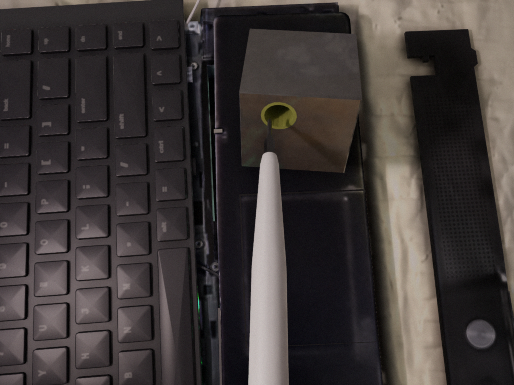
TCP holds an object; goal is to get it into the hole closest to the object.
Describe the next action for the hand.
Swing the object's rear end 4° left and 3° closer to the camera, pivoting on its leading end. Move the object 3.4 mm right. Then slide it straight in.

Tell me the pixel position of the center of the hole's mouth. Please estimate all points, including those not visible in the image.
(278, 116)

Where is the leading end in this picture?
(269, 117)

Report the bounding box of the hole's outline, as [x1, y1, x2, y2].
[264, 104, 293, 126]

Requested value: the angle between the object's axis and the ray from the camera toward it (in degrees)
45°

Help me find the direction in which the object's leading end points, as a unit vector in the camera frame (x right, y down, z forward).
[0.02, -0.81, 0.58]

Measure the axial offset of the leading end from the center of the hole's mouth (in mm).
2.8 mm

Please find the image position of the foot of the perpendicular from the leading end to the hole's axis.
(278, 121)

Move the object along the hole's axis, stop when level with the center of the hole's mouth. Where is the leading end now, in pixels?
(270, 112)
